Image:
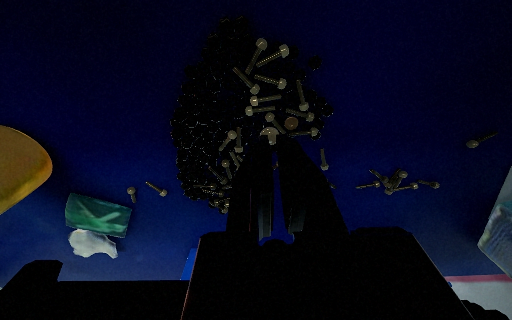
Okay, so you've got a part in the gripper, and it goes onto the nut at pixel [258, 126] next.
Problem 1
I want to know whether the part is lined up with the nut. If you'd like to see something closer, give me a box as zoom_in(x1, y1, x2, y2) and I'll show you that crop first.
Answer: zoom_in(230, 70, 330, 170)
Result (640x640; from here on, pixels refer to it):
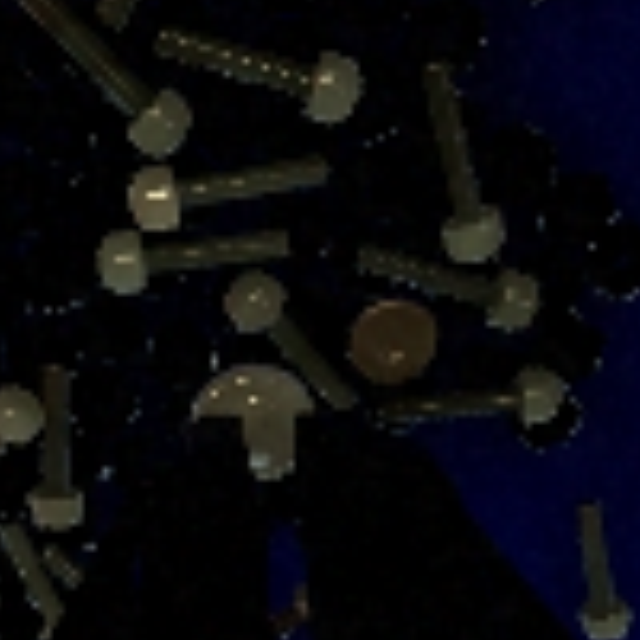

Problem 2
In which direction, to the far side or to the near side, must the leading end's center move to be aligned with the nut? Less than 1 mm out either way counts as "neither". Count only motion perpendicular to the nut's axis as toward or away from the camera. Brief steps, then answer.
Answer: Leading end at x=251, y=420, nut at x=182, y=359
Gap along the axis ≈ 25.7 mm
Pushed straight on, it lands at x=233, y=316
Its miss has a component of 35.3 px to the near side
Scale that way ≈ 8.3 px/mm
Offset = 35.3 / 8.3 = 4.3 mm
=> far side

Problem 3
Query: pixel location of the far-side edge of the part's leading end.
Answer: x=257, y=472

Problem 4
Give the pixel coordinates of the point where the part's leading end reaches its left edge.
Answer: x=190, y=428

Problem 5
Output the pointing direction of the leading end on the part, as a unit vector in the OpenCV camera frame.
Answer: [-0.02, -0.59, 0.81]

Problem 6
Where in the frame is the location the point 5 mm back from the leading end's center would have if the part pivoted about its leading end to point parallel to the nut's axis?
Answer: x=256, y=445
